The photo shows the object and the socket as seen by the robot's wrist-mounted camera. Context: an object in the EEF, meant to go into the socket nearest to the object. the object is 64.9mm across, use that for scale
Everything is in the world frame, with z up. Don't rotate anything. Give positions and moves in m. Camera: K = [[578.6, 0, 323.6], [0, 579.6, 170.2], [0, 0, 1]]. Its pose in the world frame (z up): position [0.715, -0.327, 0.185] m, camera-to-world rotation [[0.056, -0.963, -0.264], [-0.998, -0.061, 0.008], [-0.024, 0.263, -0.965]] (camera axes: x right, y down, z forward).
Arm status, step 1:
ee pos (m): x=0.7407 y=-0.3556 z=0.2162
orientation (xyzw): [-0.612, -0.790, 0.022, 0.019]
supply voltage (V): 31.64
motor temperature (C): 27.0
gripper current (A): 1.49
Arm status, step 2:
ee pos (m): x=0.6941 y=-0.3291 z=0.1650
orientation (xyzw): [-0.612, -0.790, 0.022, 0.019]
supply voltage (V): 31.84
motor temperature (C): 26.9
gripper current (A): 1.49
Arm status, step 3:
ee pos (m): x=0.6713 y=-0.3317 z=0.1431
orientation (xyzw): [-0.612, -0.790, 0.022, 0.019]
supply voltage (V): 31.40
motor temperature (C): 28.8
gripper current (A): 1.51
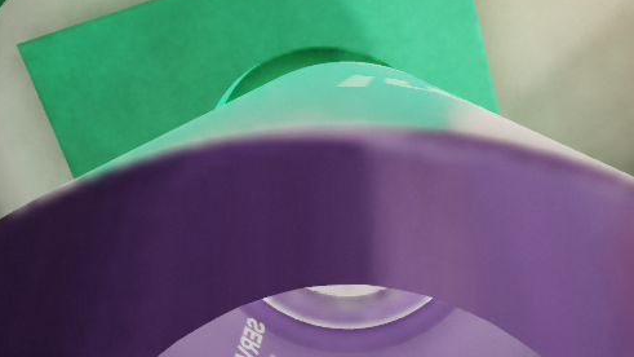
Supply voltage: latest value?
31.40 V
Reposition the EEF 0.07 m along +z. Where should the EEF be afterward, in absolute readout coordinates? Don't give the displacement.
x=0.6713 y=-0.3317 z=0.2131
